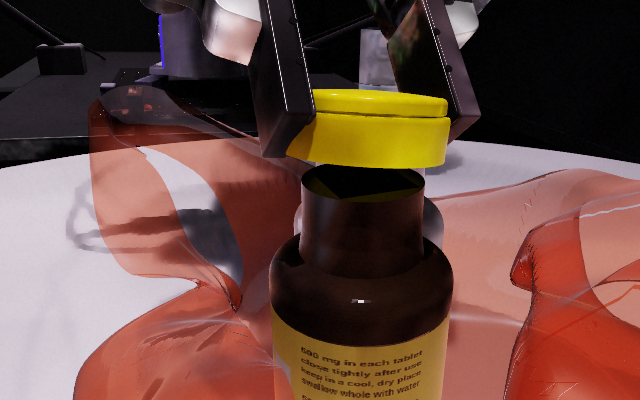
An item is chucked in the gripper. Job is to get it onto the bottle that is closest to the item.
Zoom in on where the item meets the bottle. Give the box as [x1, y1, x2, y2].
[250, 0, 490, 240]
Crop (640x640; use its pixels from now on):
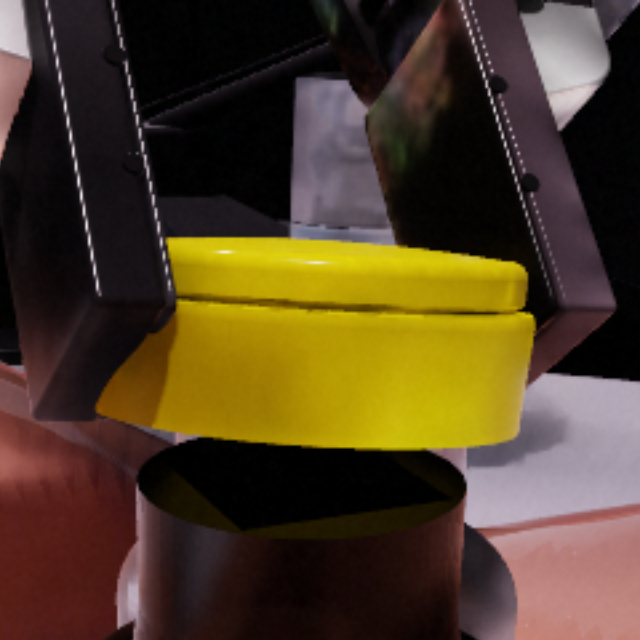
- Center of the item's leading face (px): (302, 415)
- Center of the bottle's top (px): (301, 477)
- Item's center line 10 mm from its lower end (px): (310, 307)
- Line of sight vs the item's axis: 83°
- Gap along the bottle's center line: 6 mm
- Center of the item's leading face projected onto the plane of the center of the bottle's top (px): (301, 476)
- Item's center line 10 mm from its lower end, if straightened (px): (305, 310)
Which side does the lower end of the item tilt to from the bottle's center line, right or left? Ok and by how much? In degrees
Left, 2°
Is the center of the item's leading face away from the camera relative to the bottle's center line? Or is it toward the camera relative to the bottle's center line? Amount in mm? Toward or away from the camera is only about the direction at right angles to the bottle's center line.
0 mm
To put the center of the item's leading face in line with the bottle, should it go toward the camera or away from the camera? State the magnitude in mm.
0 mm
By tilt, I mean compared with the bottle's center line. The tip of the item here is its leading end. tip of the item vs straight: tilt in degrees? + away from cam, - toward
-10°
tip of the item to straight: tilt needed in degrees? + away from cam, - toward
+10°
